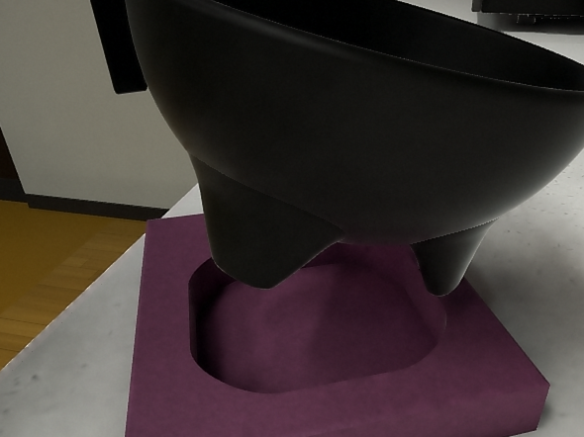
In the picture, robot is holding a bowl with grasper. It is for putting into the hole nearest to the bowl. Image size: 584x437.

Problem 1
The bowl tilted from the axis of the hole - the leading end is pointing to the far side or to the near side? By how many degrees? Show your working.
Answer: If it were straight, the bowl would be seen about 60° from end-on
It's seen about 62° from end-on
Its top leans 62 - 60 = 2° to the far side, so its leading end points to the near side
Answer: 2° to the near side
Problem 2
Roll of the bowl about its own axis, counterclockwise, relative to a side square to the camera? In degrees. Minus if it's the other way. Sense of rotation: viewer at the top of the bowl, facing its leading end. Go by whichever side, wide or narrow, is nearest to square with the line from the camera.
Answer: +20
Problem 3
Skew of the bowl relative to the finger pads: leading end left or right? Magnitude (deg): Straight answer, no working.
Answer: 16° left
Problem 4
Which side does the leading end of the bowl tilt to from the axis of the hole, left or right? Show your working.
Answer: Leading end at (325, 225)
50 mm back along its center line: (366, 64)
If it were straight, that would be at (321, 60)
The difference has a component of 44.9 px right
At about 3.75 px/mm, that's 44.9 / 3.75 = 12.0 mm
Its top leans asin(12.0 / 50) = 14° that way, so its leading end points left
Answer: Left
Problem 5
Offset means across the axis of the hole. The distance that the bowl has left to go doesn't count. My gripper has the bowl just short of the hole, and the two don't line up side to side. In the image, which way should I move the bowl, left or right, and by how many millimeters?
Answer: Left, 5.3 mm
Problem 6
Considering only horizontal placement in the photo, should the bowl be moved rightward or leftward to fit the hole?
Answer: It should be moved leftward.
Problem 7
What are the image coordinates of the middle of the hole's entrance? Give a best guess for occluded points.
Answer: (311, 294)
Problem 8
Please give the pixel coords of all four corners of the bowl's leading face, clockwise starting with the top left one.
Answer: (201, 163), (392, 185), (477, 300), (213, 290)
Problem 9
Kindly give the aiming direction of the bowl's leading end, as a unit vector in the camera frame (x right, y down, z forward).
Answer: [-0.23, 0.83, 0.51]
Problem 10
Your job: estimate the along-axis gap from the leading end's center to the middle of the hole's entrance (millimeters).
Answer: 28.7
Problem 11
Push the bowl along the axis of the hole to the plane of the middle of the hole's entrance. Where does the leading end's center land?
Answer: (326, 296)
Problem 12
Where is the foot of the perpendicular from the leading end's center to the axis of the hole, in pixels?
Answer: (308, 223)
